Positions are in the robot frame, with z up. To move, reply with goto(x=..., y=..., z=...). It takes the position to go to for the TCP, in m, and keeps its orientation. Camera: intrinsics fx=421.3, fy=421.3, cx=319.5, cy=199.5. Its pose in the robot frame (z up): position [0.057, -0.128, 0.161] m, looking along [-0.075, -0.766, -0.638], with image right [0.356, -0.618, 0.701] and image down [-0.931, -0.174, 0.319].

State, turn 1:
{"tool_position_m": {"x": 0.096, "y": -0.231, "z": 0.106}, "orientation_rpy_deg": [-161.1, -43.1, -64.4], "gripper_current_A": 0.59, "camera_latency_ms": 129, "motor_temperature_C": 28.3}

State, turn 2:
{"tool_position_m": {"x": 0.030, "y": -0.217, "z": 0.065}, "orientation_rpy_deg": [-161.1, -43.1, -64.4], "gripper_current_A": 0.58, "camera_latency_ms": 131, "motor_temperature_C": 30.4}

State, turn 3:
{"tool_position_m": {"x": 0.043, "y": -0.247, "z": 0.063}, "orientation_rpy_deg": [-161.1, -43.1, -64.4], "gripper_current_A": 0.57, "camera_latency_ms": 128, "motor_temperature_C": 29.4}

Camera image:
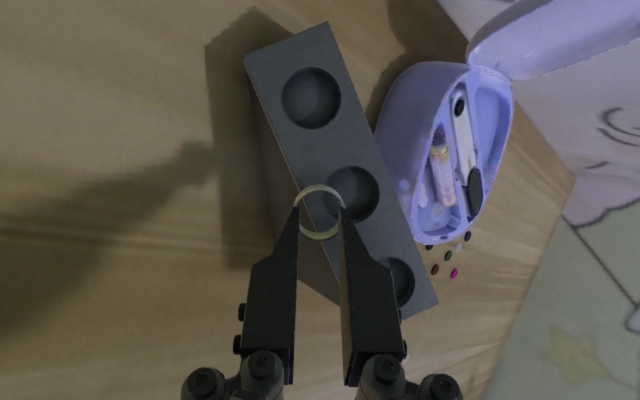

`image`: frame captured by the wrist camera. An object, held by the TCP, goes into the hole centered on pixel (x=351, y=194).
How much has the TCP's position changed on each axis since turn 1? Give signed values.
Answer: {"x": -0.053, "y": -0.016, "z": -0.043}
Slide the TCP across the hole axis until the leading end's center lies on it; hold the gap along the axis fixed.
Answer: goto(x=0.052, y=-0.256, z=0.071)
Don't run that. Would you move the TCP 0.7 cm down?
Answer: goto(x=0.043, y=-0.247, z=0.056)
